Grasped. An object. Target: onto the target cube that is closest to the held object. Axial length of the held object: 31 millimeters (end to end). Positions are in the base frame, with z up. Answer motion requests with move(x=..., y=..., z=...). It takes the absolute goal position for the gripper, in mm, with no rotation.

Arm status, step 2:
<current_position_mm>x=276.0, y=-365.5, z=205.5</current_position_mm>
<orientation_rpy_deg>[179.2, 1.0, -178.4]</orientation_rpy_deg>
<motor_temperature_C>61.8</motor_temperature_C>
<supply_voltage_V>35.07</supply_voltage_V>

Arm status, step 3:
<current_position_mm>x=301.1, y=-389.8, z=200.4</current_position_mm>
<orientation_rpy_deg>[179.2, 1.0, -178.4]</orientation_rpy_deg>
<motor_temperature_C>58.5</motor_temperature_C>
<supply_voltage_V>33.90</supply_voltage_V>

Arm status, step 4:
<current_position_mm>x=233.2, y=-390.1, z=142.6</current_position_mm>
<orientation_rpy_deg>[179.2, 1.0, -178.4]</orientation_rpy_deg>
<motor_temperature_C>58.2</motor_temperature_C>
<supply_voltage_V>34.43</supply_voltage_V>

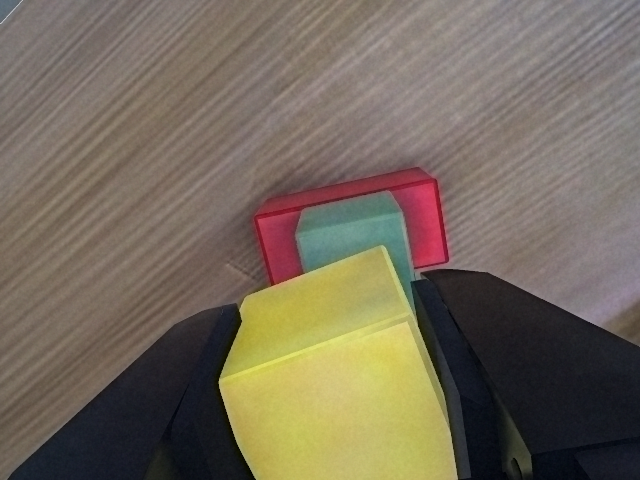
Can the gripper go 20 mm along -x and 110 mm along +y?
move(x=213.2, y=-280.1, z=142.6)
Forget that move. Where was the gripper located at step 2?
x=276.0, y=-365.5, z=205.5
